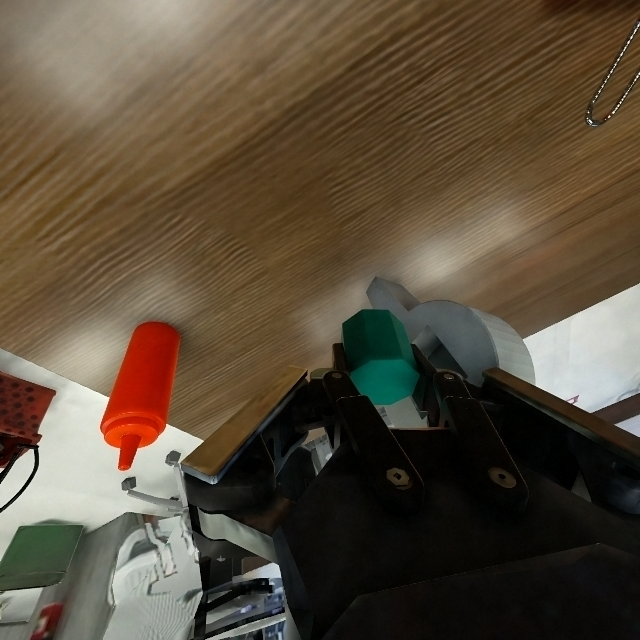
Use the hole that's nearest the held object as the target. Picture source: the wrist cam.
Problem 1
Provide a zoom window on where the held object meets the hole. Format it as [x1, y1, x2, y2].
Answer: [310, 260, 510, 460]
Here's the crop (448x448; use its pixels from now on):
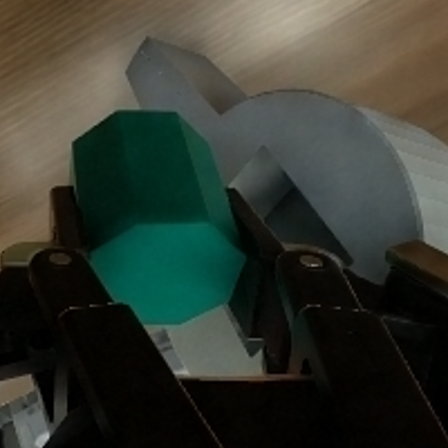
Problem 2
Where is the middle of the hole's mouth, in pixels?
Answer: [257, 247]
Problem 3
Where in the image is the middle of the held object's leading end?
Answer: [189, 249]
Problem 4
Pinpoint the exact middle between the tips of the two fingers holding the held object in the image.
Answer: [140, 215]
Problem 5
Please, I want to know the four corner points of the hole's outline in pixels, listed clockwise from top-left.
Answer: [263, 143], [354, 261], [250, 359], [186, 237]
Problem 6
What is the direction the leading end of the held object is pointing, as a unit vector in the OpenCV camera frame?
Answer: [0.70, 0.56, 0.45]
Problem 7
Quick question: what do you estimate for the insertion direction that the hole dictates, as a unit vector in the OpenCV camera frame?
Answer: [0.89, 0.21, 0.41]
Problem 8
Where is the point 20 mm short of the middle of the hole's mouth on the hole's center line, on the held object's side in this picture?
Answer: [201, 237]
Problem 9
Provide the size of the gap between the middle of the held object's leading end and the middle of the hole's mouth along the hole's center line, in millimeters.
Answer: 19.7 mm
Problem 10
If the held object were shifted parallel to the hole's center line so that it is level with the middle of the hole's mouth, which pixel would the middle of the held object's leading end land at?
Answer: [243, 259]
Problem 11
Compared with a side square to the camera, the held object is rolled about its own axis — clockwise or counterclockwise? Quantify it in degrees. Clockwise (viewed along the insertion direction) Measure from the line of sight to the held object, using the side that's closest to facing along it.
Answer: Clockwise, 28.0°
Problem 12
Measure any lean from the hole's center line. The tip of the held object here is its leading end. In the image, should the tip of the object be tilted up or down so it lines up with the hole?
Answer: up
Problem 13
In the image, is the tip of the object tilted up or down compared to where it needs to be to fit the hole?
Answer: down
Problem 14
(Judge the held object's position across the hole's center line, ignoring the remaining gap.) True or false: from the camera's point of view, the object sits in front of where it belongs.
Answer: False
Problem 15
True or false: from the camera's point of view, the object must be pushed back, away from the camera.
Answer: False
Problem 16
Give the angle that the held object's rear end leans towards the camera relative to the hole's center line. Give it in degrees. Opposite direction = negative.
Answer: 8.3
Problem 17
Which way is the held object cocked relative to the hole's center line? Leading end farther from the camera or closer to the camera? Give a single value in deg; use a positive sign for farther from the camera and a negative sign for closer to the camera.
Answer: 8.3
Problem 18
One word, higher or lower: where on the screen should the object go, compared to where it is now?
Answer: higher
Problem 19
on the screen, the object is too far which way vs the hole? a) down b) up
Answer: a
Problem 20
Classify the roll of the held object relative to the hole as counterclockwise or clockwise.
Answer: Clockwise
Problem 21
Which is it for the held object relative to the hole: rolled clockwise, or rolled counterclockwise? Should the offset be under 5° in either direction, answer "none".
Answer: Clockwise
